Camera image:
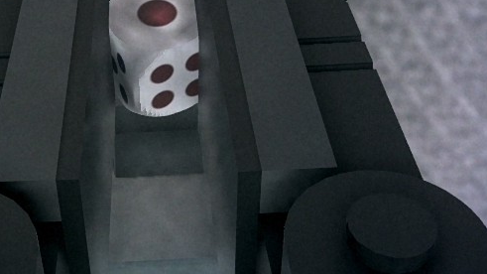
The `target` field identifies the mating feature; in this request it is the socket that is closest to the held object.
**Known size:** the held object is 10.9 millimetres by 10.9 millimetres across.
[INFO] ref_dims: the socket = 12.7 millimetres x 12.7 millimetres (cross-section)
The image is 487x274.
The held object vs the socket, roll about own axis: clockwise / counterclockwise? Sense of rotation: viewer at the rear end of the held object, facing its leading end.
Counterclockwise

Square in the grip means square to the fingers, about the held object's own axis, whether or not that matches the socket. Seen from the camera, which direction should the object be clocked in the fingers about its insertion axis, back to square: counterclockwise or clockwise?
clockwise

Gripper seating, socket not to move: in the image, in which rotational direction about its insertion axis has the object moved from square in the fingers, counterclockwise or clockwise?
Counterclockwise

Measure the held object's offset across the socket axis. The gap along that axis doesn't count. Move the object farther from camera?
Yes

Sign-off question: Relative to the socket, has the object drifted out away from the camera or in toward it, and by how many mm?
In toward the camera, 7 mm
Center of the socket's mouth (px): (158, 138)
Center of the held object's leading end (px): (159, 81)
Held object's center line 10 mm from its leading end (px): (157, 19)
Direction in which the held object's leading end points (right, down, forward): [0.05, 0.69, 0.72]
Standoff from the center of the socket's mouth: 20 mm
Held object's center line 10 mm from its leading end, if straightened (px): (157, 20)
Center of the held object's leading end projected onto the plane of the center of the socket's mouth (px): (162, 178)
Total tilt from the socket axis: 1 degree
